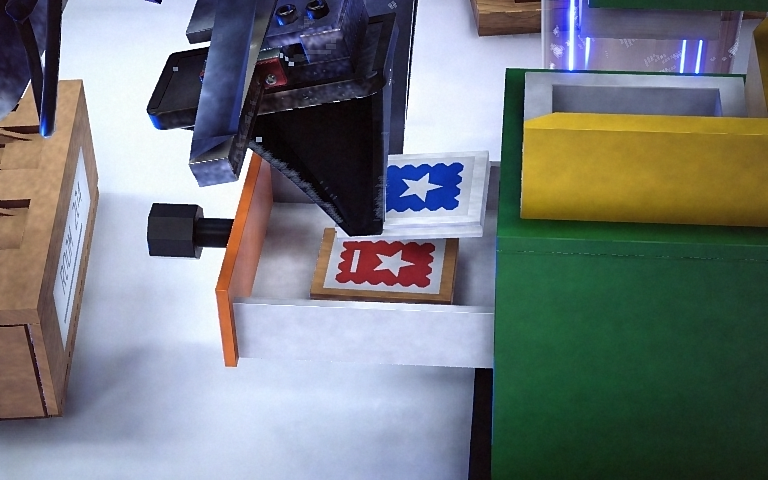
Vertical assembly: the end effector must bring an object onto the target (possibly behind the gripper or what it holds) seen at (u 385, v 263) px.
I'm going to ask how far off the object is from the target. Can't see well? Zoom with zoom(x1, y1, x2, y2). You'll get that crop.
zoom(210, 130, 530, 450)
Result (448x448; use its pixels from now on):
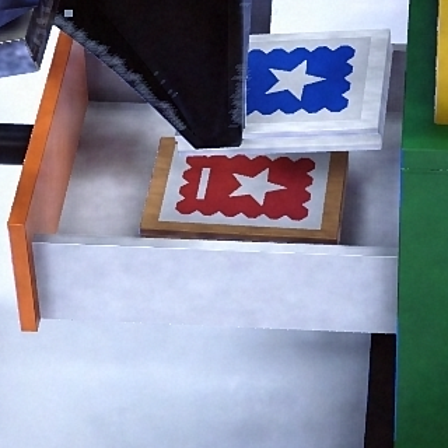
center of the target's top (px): (246, 186)
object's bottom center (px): (288, 102)
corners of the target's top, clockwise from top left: (161, 135), (350, 146), (336, 240), (137, 228)
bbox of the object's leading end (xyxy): [179, 49, 393, 157]
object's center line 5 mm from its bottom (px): (284, 84)
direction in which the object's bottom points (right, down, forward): [0.16, 0.74, 0.66]
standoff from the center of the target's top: 22 mm
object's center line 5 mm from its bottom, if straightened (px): (287, 83)
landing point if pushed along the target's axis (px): (289, 185)

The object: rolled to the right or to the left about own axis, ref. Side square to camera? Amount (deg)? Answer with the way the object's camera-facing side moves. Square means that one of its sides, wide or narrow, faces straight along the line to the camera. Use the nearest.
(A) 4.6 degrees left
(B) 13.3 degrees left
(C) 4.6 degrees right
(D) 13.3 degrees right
B

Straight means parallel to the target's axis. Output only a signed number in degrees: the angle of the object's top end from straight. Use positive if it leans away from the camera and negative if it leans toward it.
-3.0

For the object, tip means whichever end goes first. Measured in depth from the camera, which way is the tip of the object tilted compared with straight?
Away from the camera

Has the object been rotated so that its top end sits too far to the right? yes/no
no

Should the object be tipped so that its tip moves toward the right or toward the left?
Its tip should move toward the left.
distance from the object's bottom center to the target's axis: 9 mm
